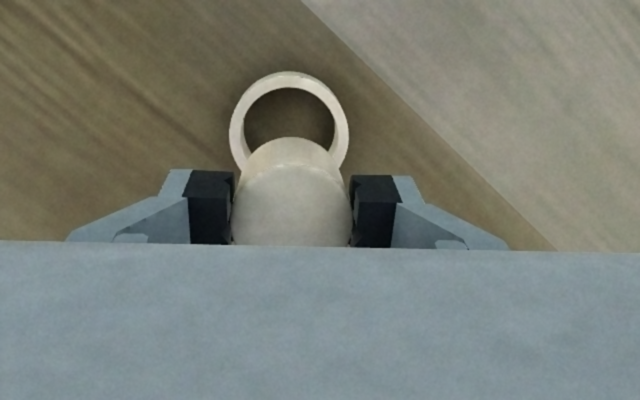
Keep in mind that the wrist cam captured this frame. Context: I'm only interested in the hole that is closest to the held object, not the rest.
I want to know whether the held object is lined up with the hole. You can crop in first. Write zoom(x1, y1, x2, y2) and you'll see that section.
zoom(180, 20, 400, 240)
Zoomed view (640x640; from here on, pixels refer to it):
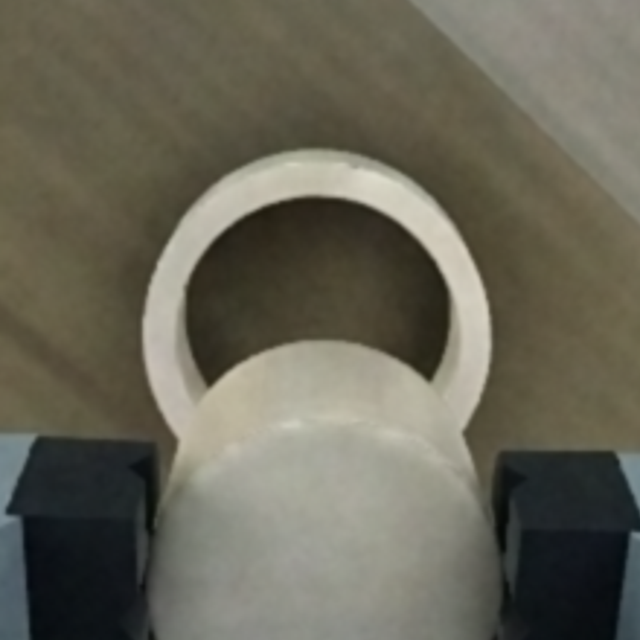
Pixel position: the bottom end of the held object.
(323, 483)
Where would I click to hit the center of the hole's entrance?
(317, 341)
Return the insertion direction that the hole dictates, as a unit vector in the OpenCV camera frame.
[-0.05, -0.33, 0.94]
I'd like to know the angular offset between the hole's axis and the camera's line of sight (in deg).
13
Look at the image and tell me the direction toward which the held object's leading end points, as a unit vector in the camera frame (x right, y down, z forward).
[-0.06, -0.33, 0.94]
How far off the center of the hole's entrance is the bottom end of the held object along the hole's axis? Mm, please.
Hard to tell from nearly end-on: probably 23 to 42 mm. A look from the side would settle it.
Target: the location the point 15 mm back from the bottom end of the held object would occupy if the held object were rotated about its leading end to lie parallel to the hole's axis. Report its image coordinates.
(322, 535)
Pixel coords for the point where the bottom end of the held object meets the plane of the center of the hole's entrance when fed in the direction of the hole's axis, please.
(323, 405)
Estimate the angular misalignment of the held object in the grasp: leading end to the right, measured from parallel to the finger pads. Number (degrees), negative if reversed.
0
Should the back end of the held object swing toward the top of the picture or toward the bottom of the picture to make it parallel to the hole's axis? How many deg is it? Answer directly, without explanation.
0°
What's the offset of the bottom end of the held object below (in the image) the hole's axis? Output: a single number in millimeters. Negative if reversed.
+7.6
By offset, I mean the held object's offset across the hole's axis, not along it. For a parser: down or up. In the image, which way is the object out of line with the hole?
down
